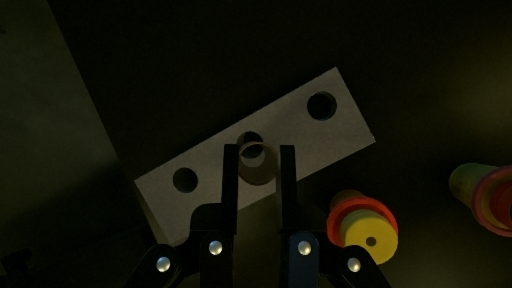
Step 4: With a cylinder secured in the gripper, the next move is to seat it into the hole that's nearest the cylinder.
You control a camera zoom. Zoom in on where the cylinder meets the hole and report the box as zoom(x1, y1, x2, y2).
zoom(200, 100, 300, 200)
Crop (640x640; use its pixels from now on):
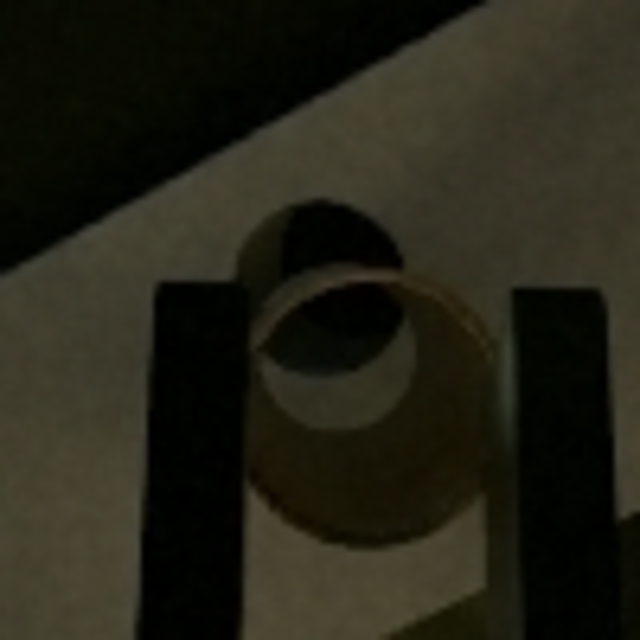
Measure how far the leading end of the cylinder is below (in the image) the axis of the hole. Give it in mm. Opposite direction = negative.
6.5
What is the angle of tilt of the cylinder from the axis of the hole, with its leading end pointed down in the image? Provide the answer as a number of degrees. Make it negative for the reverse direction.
6
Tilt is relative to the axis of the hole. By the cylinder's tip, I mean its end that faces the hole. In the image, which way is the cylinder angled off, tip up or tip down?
Tip down
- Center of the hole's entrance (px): (319,289)
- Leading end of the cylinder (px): (337,352)
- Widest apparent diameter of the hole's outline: 178 px
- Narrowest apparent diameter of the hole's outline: 173 px
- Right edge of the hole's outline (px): (408,290)
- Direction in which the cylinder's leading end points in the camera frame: [-0.04, -0.01, 1.00]
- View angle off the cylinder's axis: 3°
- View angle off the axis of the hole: 12°
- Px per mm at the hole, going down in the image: 7.6
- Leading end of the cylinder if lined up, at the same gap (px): (305,300)
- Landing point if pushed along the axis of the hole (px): (349,339)
